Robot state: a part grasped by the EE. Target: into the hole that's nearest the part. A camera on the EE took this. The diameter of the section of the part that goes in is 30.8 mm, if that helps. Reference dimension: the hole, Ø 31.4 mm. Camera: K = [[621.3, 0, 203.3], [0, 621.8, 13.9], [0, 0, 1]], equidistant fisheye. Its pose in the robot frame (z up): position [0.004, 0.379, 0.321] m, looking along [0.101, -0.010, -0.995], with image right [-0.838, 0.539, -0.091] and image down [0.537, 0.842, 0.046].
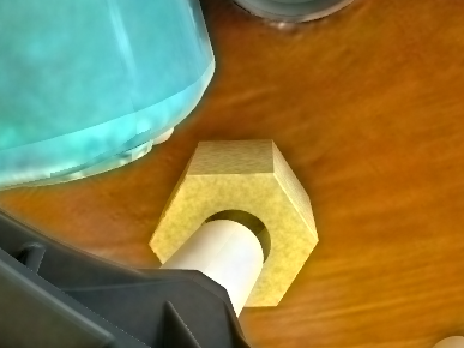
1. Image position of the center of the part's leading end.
[225, 255]
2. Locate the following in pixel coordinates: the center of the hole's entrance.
[232, 244]
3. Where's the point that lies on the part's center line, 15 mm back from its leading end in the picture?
[215, 268]
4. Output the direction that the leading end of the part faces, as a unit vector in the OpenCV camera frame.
[0.27, 0.04, 0.96]
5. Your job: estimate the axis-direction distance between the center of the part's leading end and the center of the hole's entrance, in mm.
14.2
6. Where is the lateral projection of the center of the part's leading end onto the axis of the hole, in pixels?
[230, 258]
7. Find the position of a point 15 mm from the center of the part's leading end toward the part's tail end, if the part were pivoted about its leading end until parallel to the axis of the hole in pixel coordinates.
[222, 272]
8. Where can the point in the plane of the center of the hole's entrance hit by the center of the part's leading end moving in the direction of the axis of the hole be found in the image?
[227, 241]
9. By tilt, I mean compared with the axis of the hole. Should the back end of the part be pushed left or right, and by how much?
Right, 10.7°
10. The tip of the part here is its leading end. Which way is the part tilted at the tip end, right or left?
Right
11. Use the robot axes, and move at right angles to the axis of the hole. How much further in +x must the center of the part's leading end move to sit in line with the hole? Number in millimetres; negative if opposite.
-1.1
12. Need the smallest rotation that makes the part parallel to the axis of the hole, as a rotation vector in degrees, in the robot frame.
[-10, -6, 0]
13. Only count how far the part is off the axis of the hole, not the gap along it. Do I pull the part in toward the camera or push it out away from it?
Push it out away from the camera, 1.0 mm.
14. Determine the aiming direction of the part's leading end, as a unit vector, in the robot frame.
[-0.10, 0.17, -0.98]
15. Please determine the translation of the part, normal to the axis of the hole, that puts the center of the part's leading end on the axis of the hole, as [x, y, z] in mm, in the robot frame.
[-1.1, 2.2, 0.0]
